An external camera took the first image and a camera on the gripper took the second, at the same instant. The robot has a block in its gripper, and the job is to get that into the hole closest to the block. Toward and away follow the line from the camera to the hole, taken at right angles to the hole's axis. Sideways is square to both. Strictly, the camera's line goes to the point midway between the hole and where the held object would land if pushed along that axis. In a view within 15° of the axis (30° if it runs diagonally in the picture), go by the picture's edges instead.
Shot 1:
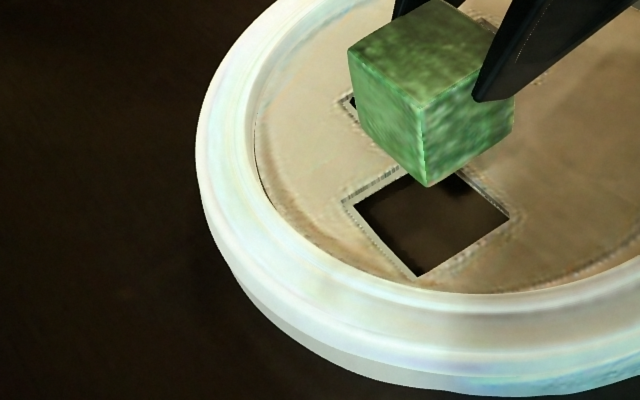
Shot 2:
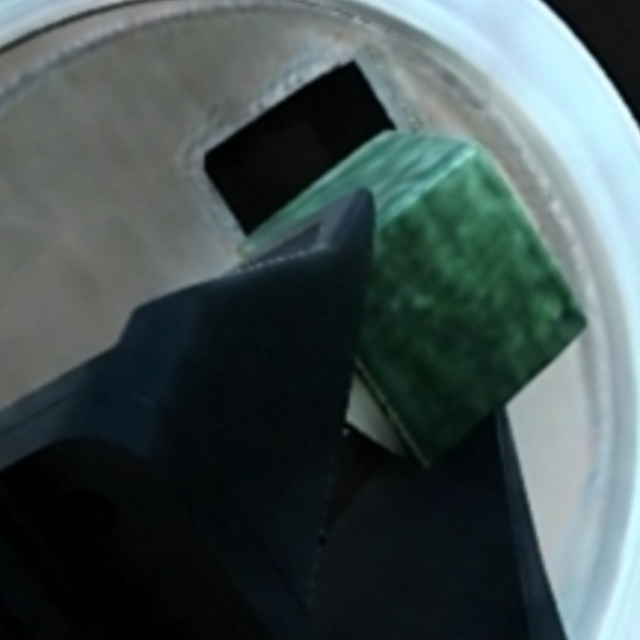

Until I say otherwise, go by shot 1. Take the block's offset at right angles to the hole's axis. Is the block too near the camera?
No
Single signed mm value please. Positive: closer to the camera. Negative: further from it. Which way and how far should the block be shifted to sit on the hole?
9
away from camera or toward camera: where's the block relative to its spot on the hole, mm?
away from camera, 9 mm
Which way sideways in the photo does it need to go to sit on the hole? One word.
left
